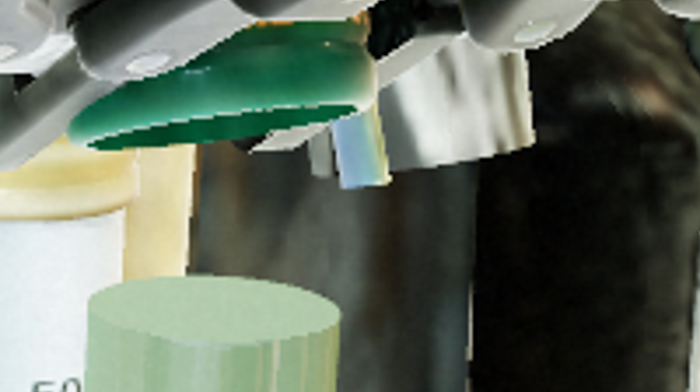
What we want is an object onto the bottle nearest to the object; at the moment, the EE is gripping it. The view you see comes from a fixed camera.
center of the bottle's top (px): [213, 307]
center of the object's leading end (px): [222, 127]
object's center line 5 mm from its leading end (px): [216, 77]
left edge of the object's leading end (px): [66, 148]
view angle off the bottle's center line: 75 deg
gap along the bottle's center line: 18.6 mm
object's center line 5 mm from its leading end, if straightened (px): [225, 78]
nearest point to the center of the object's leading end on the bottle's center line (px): [222, 127]
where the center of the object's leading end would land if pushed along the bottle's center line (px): [212, 308]
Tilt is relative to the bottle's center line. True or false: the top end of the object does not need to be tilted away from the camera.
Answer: True
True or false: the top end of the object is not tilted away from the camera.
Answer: False
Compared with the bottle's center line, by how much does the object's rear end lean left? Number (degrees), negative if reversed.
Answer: +10
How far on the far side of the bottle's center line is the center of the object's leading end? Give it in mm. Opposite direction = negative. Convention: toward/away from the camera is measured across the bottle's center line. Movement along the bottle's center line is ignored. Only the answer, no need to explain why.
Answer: -0.1
